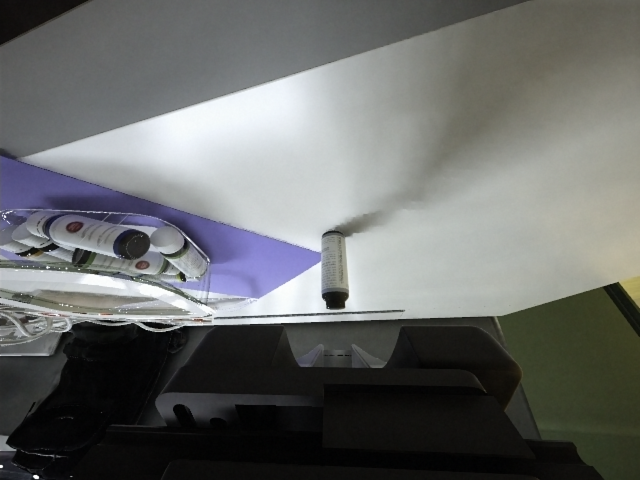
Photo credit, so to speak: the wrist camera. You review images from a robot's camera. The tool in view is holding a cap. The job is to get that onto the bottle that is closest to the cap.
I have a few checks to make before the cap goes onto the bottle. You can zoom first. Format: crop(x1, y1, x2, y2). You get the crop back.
crop(290, 290, 400, 400)
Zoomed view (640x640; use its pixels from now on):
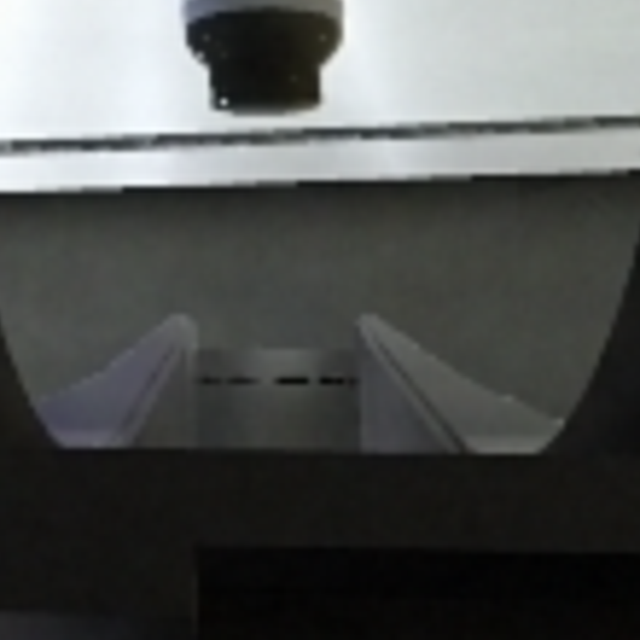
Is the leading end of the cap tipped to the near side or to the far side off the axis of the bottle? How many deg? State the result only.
far side, 0.6°
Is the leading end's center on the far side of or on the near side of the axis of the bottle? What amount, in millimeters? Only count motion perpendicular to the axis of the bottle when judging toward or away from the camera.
Hard to tell from this view: somewhere between 10.0 mm to the near side and 8.0 mm to the far side. A closer look or another angle would help.
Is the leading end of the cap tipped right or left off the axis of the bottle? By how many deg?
right, 0.7°
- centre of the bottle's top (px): (266, 104)
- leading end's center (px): (275, 350)
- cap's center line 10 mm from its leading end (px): (277, 443)
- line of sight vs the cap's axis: 88.8°
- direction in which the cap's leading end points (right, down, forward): [0.01, -0.86, 0.51]
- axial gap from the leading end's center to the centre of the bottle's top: 30.6 mm
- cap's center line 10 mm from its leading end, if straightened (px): (278, 443)
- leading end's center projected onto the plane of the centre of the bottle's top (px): (266, 102)
